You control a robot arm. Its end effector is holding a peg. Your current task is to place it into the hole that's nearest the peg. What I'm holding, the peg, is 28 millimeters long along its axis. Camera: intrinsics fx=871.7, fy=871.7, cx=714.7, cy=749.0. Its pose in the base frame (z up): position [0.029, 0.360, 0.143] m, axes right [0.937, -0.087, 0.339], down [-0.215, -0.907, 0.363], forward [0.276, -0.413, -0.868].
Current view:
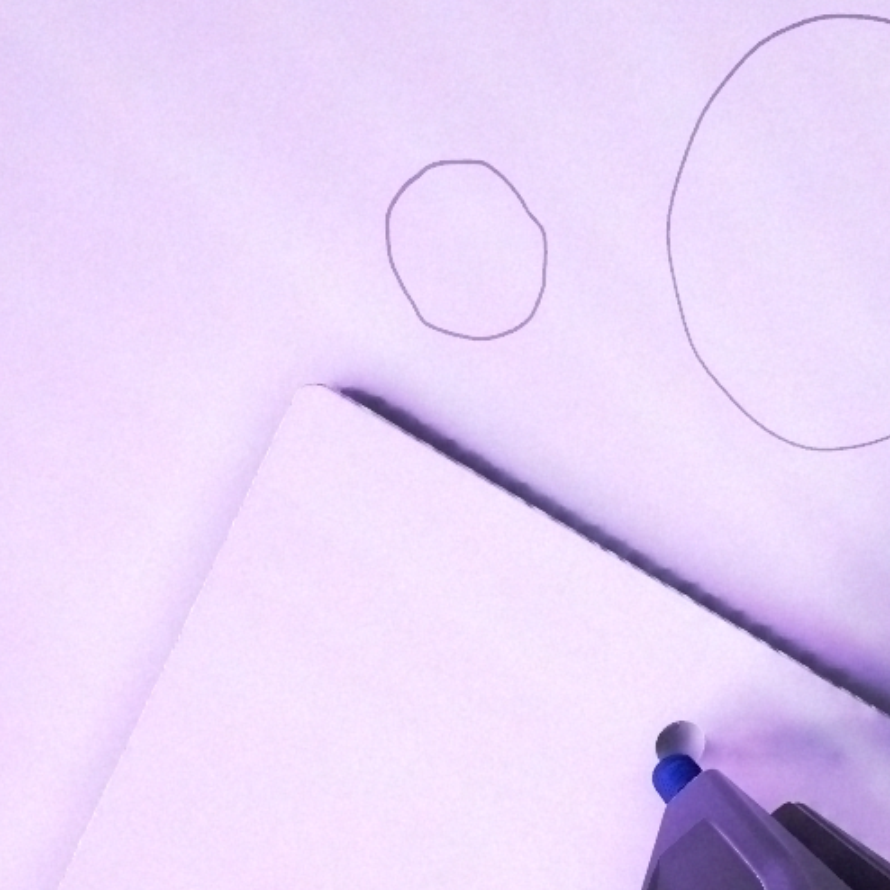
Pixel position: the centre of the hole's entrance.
(680, 745)
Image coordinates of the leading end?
(674, 774)
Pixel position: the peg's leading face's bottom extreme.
(674, 796)
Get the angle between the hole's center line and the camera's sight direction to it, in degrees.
28
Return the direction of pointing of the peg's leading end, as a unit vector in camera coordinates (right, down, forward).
[-0.35, -0.37, 0.86]
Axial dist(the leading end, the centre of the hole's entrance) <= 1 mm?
no
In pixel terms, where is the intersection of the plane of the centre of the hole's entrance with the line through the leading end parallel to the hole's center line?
(655, 749)
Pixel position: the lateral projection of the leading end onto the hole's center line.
(700, 769)
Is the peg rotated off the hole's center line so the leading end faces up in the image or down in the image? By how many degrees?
1° up
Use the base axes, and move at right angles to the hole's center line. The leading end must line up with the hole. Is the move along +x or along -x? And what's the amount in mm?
4.6 mm +x
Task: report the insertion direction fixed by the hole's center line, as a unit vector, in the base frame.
[0.00, 0.00, -1.00]
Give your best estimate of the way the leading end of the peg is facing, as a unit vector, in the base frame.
[-0.01, 0.01, -1.00]
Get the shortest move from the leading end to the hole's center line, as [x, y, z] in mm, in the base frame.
[4.6, -0.2, 0.0]
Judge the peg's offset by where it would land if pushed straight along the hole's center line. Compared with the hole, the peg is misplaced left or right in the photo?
Left
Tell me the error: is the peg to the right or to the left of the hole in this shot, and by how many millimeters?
To the left, 4.6 millimeters
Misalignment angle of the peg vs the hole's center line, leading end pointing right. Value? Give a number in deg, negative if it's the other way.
-1
